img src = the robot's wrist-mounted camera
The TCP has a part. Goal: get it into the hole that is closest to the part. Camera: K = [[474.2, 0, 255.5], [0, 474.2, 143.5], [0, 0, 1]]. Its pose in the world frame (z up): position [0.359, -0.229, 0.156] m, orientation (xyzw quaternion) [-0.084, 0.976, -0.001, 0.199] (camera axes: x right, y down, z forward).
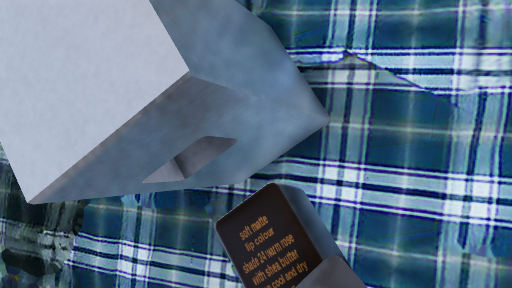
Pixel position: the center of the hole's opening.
(192, 160)
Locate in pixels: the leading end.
(257, 203)
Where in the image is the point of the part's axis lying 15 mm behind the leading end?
(287, 257)
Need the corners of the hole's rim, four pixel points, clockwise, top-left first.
(138, 183), (203, 135), (241, 139), (184, 180)
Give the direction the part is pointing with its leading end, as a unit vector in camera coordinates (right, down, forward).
[-0.47, -0.79, 0.38]
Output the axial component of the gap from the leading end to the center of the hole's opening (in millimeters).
16.4
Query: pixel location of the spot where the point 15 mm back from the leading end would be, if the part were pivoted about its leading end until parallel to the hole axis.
(288, 257)
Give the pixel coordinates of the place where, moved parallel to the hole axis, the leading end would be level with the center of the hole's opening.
(225, 147)
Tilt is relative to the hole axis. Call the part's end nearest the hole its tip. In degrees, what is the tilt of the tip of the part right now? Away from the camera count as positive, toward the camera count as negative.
+9°
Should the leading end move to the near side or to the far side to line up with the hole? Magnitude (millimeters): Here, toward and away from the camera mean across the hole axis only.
4.4 mm to the near side
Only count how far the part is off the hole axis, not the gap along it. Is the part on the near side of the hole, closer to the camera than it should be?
No
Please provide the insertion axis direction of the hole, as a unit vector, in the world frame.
[0.68, -0.73, 0.00]
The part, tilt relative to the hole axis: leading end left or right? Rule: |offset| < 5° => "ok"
ok
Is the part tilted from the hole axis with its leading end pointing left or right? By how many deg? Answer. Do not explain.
1° right
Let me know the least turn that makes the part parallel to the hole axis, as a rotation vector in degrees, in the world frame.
[-6, -6, -3]
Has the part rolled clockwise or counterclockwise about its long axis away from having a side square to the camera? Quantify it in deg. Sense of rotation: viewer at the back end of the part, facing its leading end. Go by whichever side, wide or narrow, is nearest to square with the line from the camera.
21° counterclockwise
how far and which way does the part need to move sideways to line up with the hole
8.6 mm left
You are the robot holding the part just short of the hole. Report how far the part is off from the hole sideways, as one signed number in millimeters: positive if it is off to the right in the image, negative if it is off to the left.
+8.6 mm
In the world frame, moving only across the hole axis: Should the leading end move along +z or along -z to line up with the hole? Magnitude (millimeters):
7.5 mm +z
